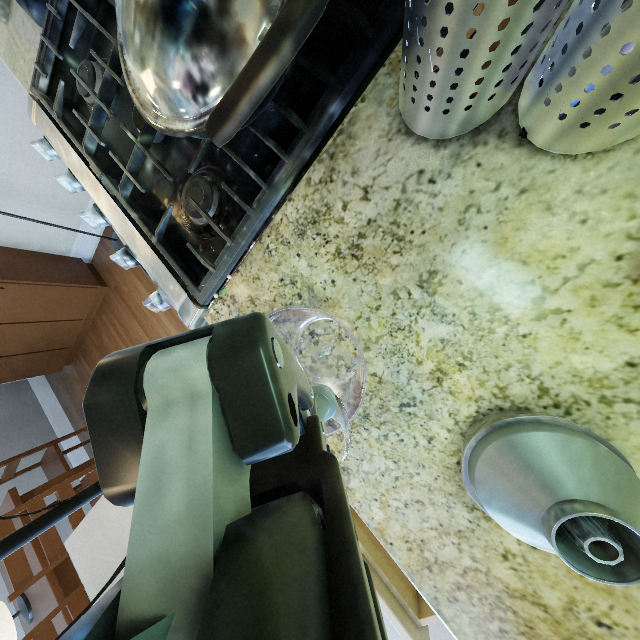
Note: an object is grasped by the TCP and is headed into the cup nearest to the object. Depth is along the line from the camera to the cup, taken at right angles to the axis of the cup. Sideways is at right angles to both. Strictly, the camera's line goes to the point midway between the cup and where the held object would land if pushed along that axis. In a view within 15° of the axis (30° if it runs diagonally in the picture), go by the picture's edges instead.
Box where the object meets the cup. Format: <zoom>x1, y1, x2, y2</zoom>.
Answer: <zoom>160, 220, 550, 610</zoom>
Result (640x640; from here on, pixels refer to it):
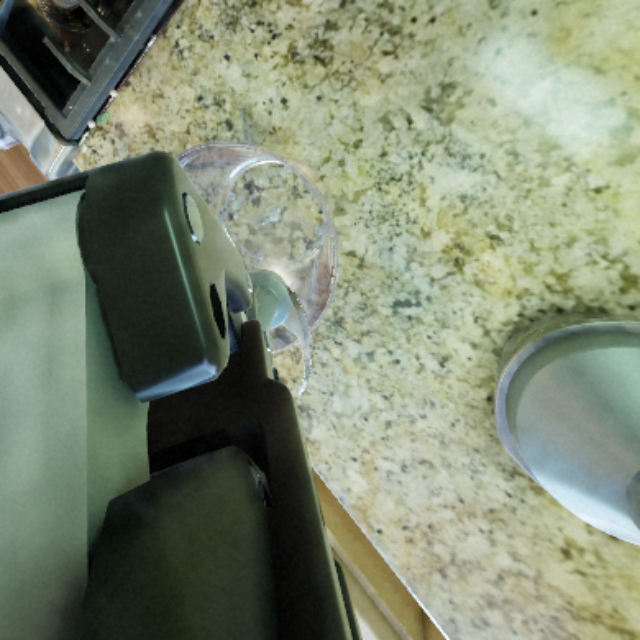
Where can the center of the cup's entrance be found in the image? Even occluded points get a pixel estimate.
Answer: (226, 250)
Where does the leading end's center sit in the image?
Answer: (266, 292)
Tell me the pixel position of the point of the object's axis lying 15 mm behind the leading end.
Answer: (260, 306)
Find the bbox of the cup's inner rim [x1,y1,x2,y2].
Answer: [140, 144, 334, 352]
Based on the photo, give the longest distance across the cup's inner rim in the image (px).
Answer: 216 px
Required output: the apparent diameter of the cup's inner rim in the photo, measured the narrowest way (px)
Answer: 185 px
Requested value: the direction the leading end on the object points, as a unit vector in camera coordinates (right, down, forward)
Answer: [0.20, -0.03, 0.98]
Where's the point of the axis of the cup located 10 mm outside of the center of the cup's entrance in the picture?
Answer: (219, 256)
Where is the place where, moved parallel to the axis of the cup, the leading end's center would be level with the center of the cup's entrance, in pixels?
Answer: (275, 279)
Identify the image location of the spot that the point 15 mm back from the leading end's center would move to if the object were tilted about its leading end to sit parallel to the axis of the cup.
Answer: (256, 307)
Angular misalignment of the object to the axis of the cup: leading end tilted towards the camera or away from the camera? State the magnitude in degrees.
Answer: away, 7°
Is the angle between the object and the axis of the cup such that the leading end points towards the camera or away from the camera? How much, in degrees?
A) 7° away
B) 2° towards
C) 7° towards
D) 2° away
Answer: A
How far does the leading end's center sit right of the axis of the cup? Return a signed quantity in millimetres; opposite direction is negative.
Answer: 32.8
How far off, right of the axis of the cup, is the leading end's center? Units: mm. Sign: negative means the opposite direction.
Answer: 32.8
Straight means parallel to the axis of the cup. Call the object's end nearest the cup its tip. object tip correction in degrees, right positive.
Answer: 4
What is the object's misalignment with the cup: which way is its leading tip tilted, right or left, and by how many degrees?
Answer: Left, 4 degrees
